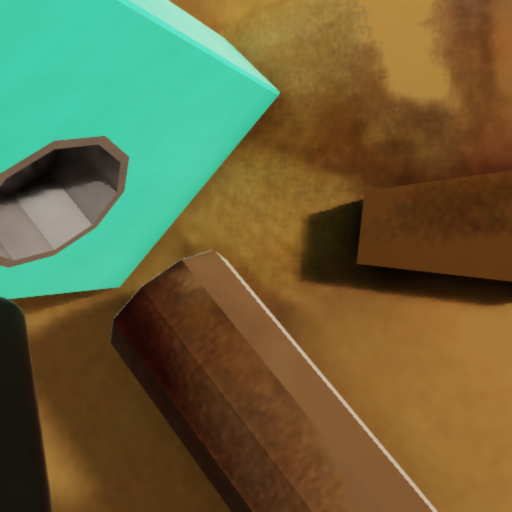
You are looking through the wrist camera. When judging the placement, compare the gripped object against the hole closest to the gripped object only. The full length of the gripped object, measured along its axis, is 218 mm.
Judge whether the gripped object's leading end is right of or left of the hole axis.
Right
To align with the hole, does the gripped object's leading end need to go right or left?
Left
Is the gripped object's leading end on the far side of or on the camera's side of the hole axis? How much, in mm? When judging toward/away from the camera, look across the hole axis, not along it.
21 mm to the far side
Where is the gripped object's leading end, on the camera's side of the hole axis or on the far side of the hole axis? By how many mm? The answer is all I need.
21 mm to the far side
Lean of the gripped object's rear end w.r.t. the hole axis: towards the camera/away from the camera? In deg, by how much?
0.5° towards
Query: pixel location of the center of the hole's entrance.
(54, 205)
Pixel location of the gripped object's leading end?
(168, 297)
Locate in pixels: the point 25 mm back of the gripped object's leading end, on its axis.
(228, 374)
